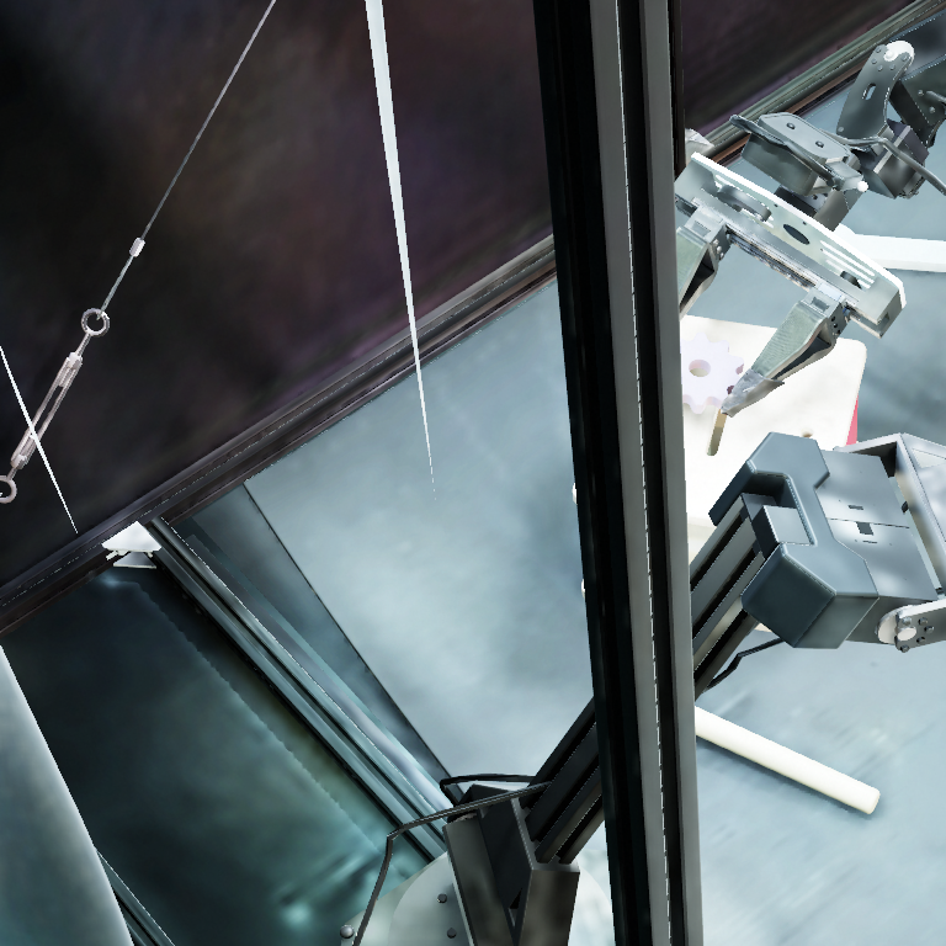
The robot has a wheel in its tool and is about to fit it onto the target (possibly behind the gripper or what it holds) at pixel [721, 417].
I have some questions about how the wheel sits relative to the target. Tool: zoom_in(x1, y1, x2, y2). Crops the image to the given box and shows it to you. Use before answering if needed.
zoom_in(426, 220, 946, 740)
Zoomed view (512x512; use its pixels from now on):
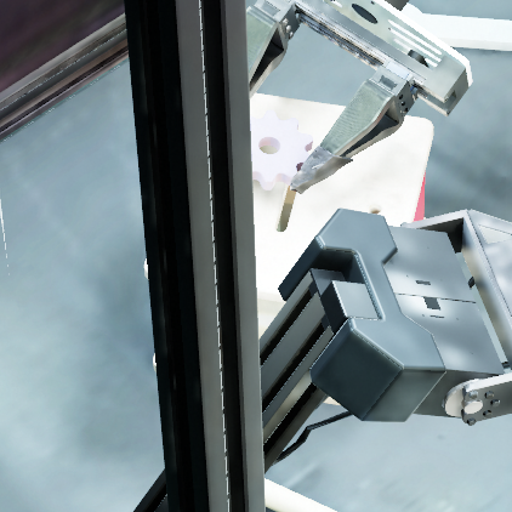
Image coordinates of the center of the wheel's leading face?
(268, 154)
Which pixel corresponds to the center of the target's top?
(290, 194)
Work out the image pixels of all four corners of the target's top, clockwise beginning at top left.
(198, 83), (435, 118), (389, 311), (141, 271)
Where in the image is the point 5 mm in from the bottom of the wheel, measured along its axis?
(268, 149)
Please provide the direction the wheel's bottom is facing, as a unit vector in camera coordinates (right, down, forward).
[-0.03, 0.58, 0.81]
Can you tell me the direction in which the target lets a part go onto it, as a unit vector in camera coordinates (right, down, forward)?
[0.08, 0.60, 0.79]
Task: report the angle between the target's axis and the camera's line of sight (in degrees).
38.3 degrees
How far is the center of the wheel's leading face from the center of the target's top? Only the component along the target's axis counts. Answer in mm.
31 mm
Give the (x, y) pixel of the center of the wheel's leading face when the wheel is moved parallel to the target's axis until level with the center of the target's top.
(269, 186)
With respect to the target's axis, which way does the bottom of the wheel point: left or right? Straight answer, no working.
left
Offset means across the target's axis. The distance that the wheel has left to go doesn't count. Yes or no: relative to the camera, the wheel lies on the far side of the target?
Yes
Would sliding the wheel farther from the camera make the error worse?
Yes
